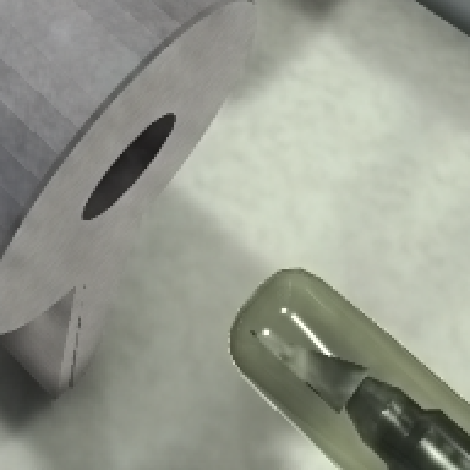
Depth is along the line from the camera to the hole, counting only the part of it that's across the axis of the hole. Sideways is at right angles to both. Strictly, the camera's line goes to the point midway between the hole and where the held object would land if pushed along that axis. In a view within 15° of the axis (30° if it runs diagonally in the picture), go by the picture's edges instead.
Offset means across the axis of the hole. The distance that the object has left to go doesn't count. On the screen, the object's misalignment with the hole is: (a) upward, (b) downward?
(b) downward
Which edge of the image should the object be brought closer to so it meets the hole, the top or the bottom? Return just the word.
top
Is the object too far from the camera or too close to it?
Too close to the camera, by 4.7 mm.
